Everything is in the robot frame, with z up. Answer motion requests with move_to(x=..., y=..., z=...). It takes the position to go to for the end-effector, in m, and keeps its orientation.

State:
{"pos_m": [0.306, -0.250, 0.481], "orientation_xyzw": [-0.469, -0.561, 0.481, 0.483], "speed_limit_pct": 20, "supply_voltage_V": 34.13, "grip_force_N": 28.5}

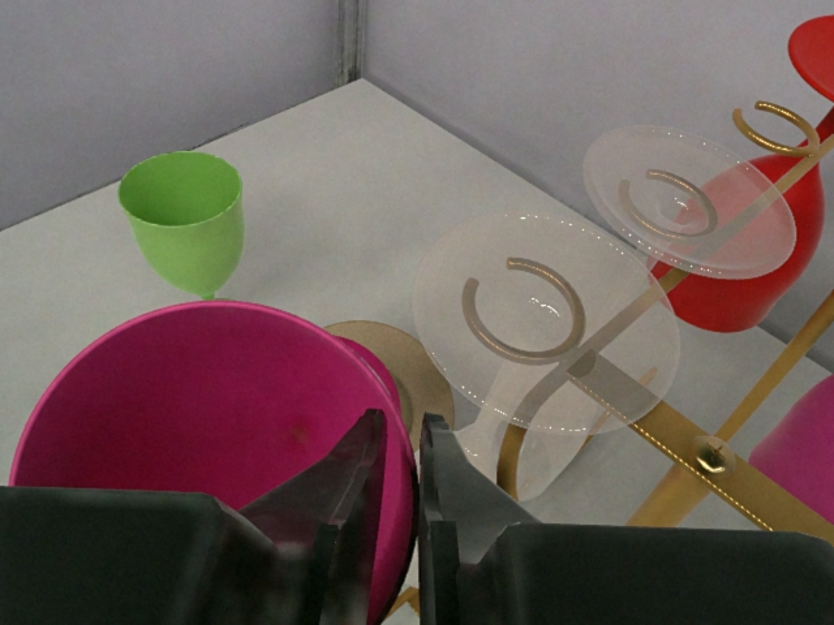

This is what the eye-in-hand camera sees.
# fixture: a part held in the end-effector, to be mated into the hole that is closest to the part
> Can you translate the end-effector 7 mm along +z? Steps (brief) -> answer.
Now at [0.306, -0.250, 0.481]
Move by [0.000, 0.000, 0.007]
x: 0.306 + 0.000 = 0.306
y: -0.250 + 0.000 = -0.250
z: 0.481 + 0.007 = 0.488
So: move_to(x=0.306, y=-0.250, z=0.488)

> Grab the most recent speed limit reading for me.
20%
